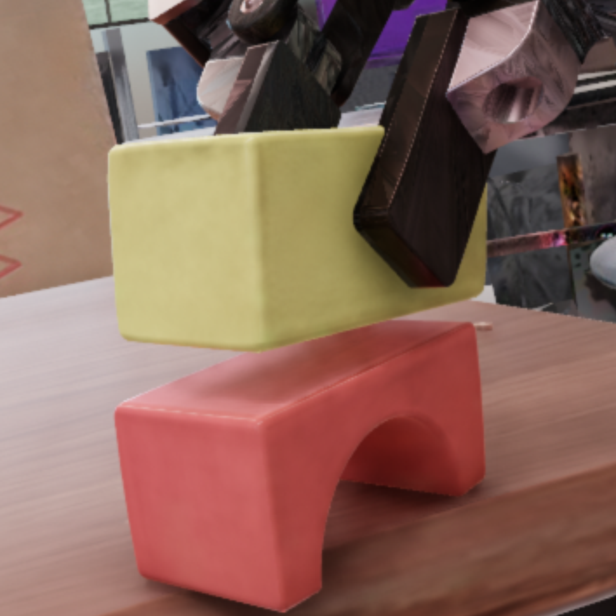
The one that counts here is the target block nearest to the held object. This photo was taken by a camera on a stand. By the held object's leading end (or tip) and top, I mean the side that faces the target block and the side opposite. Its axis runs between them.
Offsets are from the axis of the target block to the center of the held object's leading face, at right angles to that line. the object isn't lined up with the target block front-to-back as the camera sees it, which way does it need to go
forward, toward the camera
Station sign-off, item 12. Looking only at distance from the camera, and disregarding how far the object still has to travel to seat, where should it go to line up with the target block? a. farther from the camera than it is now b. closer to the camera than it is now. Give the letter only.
b
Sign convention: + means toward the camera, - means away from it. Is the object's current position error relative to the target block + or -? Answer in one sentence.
The error is -.
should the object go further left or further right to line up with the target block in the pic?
further left
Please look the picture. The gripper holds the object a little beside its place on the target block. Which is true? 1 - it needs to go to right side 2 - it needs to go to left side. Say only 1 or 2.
2
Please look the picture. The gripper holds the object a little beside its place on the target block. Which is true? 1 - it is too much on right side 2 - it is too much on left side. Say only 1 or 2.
1
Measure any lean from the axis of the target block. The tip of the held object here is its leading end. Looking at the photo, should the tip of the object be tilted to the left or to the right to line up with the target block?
To the right.
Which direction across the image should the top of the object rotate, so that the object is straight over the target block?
Left
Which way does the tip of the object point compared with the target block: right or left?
Left
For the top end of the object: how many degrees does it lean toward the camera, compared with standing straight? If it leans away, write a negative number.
-3°
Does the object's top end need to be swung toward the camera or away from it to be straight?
The top end needs to be swung toward the camera.
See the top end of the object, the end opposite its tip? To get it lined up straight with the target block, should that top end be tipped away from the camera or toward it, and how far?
Toward the camera, 3 degrees.
